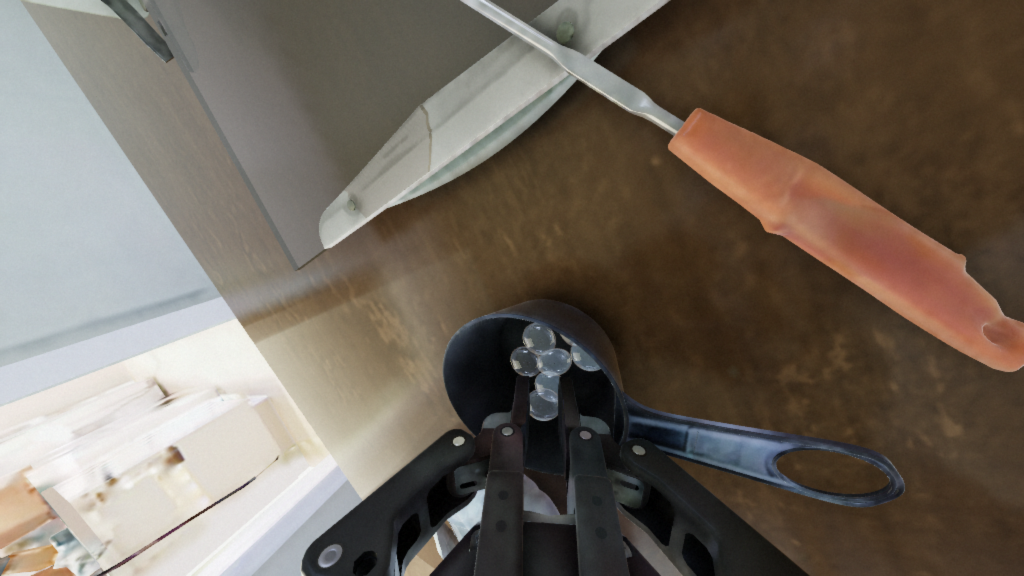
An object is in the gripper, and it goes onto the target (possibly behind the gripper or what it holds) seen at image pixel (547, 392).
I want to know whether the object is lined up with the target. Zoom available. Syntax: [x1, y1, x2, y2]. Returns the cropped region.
[480, 360, 580, 460]
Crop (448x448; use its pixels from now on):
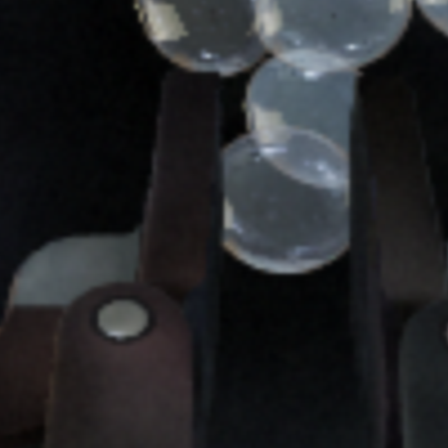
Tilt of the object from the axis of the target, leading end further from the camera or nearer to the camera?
further
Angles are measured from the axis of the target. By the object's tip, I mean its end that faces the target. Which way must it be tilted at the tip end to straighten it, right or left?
right
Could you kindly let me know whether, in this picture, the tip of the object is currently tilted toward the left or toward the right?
The tip is tilted toward the left.
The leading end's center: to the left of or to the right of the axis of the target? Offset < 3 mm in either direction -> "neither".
neither
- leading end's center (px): [284, 180]
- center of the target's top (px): [302, 145]
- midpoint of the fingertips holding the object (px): [286, 145]
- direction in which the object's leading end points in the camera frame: [0.08, -0.33, 0.94]
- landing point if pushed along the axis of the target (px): [302, 145]
